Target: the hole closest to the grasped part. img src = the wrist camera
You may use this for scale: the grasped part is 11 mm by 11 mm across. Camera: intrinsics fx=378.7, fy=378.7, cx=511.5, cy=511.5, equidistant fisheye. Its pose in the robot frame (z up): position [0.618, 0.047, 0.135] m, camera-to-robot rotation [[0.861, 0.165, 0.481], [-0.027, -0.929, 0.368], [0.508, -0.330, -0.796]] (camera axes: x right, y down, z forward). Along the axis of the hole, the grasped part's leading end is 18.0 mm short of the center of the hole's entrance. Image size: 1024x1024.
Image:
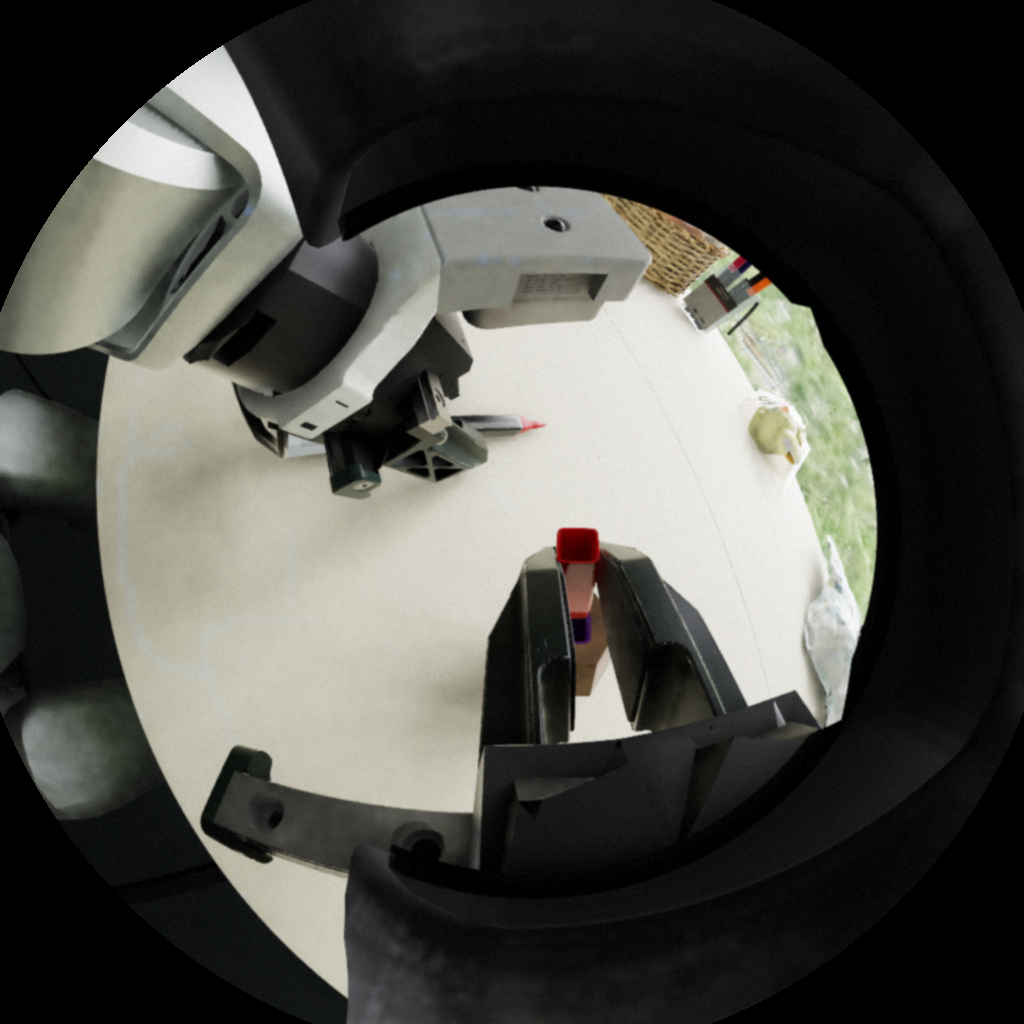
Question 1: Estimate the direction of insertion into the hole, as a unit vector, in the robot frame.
[0.55, -0.41, -0.73]
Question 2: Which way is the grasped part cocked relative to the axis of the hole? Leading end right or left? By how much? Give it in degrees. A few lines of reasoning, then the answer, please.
Leading end at (572, 605)
30 mm back along its center line: (576, 555)
If it were straight, that would be at (574, 546)
The difference has a component of 2.9 px right
At about 3.8 px/mm, that's 2.9 / 3.8 = 0.8 mm
Its back end leans asin(0.8 / 30) = 2° that way, so its leading end points left
Answer: Left, 2 degrees
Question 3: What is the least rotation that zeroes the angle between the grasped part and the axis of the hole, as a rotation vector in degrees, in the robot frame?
[-5, -1, -3]
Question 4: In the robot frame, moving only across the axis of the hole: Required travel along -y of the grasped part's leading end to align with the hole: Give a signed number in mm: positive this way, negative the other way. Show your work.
Move right ≈ -0.2 mm, along [0.77, -0.09, 0.63]
Move to the far side ≈ 1.8 mm, along [0.32, 0.91, -0.26]
y: -0.2 × -0.09 + 1.8 × 0.91 = 1.7 mm
Answer: -1.7
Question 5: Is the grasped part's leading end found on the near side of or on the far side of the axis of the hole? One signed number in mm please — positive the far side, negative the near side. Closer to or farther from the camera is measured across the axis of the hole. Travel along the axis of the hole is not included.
-1.8
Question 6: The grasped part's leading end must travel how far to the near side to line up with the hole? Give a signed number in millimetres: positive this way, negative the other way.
-1.8
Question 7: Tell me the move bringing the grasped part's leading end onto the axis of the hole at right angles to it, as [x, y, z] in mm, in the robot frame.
[0.4, 1.6, -0.6]
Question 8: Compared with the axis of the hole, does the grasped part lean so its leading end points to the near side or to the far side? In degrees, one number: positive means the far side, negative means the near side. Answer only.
6
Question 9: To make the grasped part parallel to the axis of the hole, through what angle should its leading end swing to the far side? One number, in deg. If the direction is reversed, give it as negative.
-6
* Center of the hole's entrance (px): (571, 626)
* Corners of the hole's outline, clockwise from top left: (554, 612), (587, 611), (588, 641), (553, 641)
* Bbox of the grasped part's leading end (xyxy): [556, 591, 588, 619]
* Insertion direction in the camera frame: [0.11, 0.71, 0.69]
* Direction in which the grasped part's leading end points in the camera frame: [0.10, 0.64, 0.76]
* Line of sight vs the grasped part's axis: 26 degrees
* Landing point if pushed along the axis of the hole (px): (571, 630)
